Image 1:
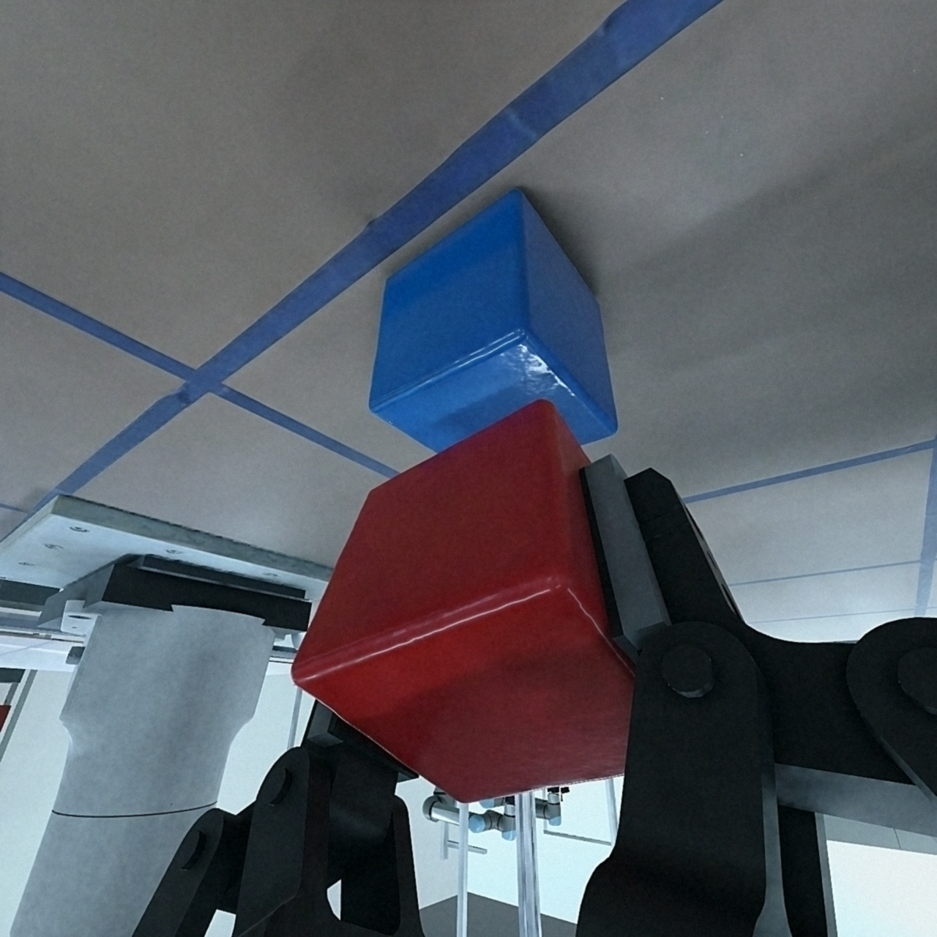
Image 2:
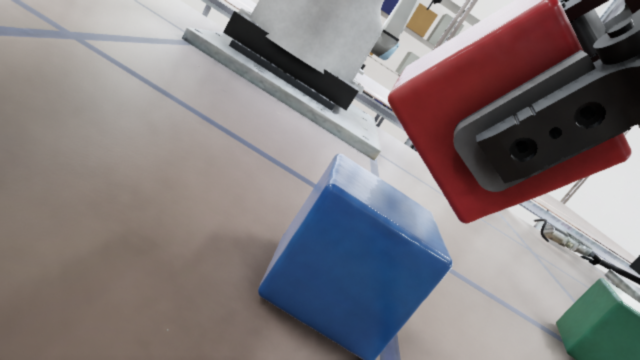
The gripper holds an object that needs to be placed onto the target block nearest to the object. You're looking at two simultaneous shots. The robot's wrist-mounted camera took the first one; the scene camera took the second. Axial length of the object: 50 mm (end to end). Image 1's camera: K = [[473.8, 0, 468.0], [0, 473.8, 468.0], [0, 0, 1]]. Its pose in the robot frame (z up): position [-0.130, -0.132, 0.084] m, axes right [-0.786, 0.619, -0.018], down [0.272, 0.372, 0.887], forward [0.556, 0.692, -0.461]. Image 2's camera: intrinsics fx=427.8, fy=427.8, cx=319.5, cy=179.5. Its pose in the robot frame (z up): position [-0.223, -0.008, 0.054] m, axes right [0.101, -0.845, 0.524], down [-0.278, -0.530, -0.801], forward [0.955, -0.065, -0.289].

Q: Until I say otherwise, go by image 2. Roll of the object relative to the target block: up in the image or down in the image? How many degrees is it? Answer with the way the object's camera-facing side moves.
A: 2.1° up
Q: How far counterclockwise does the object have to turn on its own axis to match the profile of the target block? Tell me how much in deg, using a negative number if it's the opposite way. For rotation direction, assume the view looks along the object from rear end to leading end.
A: 2.1
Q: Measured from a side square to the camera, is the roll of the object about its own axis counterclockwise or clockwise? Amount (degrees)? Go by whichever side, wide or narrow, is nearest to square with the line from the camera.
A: 14.7° counterclockwise
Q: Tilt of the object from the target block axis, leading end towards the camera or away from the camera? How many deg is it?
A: 8.1° away
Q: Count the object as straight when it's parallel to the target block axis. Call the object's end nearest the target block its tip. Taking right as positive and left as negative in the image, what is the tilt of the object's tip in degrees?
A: -27.2°
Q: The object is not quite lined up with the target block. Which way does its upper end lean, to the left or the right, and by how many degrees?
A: To the right, 27.2°
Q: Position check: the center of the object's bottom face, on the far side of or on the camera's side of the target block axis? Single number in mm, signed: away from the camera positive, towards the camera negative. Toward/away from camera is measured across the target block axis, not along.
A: -2
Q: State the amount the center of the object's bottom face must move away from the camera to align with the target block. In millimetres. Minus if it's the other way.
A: 2
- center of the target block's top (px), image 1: [496, 426]
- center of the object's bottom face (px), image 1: [507, 517]
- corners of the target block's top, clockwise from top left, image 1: [364, 415], [524, 334], [620, 436], [478, 482]
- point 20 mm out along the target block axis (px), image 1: [496, 494]
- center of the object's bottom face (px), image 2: [428, 140]
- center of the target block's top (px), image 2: [389, 198]
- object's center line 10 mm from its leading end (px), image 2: [454, 127]
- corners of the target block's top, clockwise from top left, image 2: [338, 150], [433, 210], [456, 262], [329, 182]
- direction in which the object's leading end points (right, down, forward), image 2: [-0.79, 0.42, 0.44]
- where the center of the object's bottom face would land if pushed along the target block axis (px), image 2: [386, 198]
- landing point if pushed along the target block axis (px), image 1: [505, 426]
